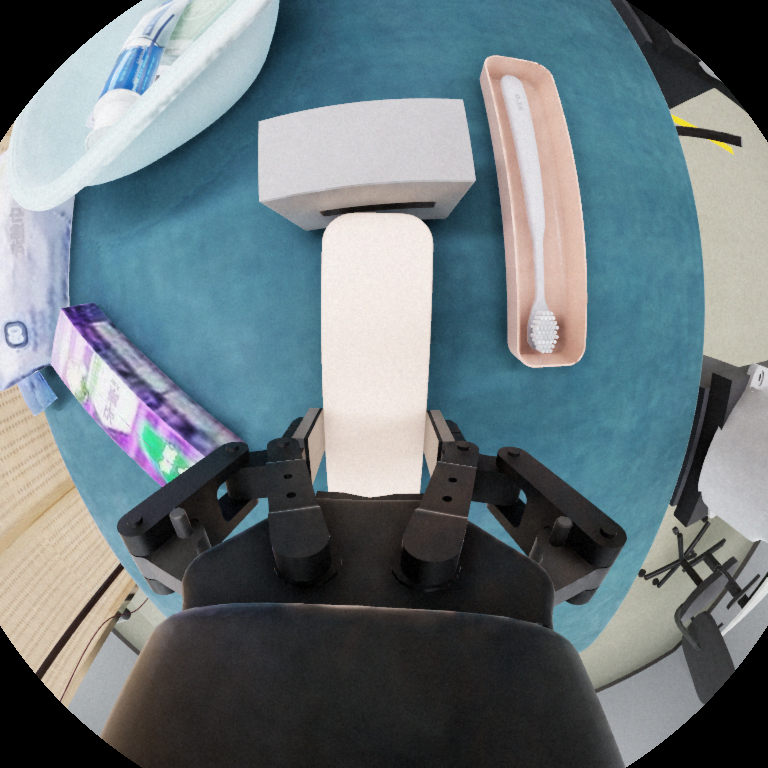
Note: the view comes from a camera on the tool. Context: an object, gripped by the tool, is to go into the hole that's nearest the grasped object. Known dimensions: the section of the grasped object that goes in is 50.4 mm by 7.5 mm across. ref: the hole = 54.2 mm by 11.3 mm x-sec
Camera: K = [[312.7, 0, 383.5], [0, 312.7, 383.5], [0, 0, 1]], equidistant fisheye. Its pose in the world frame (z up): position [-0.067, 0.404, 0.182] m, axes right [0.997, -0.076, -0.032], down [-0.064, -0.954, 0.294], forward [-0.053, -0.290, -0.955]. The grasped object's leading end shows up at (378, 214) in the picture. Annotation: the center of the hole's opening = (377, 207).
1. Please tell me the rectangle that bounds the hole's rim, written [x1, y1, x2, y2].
[318, 201, 436, 216]

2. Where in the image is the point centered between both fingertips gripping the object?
(374, 430)

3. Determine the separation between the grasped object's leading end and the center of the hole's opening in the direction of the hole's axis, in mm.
4.2 mm

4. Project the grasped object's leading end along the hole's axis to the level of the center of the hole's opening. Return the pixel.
(377, 205)

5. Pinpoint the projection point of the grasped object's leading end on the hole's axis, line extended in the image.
(378, 215)

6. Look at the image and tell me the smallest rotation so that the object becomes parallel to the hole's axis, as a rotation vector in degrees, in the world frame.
[2, 0, 5]

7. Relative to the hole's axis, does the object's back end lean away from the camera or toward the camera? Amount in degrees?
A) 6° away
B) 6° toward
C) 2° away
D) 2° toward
D

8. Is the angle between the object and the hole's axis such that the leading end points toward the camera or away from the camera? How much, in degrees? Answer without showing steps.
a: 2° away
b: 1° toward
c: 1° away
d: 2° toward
a

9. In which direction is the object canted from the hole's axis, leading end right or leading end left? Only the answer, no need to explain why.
right

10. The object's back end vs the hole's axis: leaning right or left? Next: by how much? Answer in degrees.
left, 5°

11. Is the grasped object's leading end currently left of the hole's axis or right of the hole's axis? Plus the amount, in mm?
left, 0.2 mm

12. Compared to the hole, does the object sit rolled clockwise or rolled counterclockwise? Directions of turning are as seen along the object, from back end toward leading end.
clockwise

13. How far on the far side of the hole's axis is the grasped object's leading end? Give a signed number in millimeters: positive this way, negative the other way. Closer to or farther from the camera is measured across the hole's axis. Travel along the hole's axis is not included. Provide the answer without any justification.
-3.0

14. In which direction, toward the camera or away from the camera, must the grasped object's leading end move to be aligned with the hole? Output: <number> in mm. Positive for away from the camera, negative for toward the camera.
3.0

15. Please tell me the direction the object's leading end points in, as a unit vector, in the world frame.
[0.09, 1.00, -0.03]
